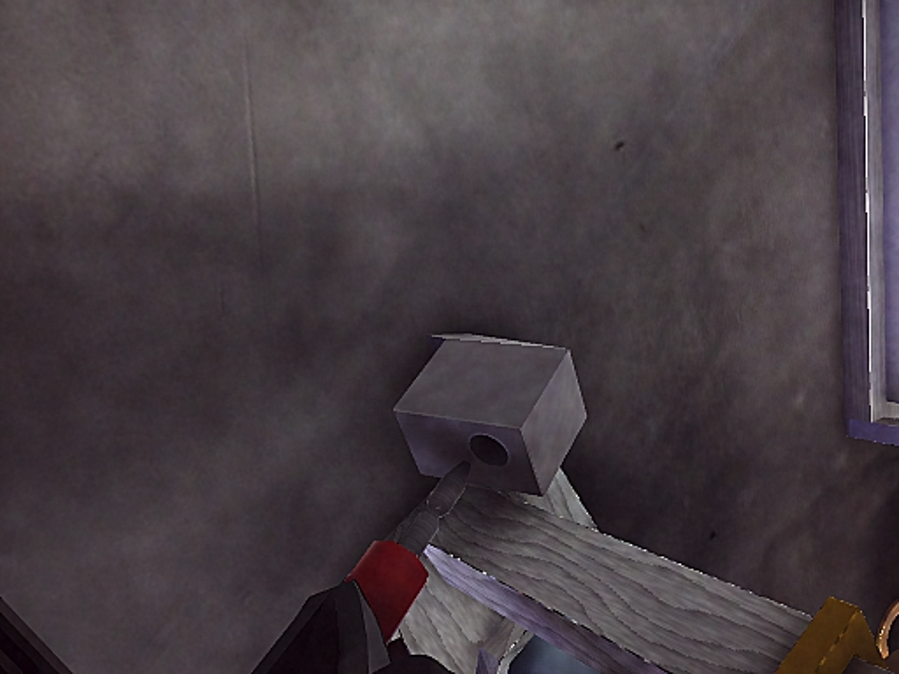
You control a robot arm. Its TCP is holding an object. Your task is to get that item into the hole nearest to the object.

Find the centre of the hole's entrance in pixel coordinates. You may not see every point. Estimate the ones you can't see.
(488, 450)

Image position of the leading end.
(466, 463)

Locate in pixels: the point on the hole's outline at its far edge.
(482, 460)

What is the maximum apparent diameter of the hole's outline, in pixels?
43 px

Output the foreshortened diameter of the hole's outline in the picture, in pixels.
25 px

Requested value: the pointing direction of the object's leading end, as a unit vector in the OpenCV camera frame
[0.47, -0.58, 0.67]

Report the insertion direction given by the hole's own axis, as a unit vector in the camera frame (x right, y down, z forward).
[0.46, -0.61, 0.64]

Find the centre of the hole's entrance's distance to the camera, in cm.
21.3 cm

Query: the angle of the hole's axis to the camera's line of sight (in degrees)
55°

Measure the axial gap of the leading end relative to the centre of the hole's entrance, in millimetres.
1 mm

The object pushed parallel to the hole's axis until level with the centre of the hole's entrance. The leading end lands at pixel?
(469, 460)

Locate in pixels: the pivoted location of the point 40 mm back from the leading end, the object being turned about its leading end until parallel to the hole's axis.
(383, 594)

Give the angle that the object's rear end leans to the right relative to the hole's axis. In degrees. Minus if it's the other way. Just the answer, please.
-1

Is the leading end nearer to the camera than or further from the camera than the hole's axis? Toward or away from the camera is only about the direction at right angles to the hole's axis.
further

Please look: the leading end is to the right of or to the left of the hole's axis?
left

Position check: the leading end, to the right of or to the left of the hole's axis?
left

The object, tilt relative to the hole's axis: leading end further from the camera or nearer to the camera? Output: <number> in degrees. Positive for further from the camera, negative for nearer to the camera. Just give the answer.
+2

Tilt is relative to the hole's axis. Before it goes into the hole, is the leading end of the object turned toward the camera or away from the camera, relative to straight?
away
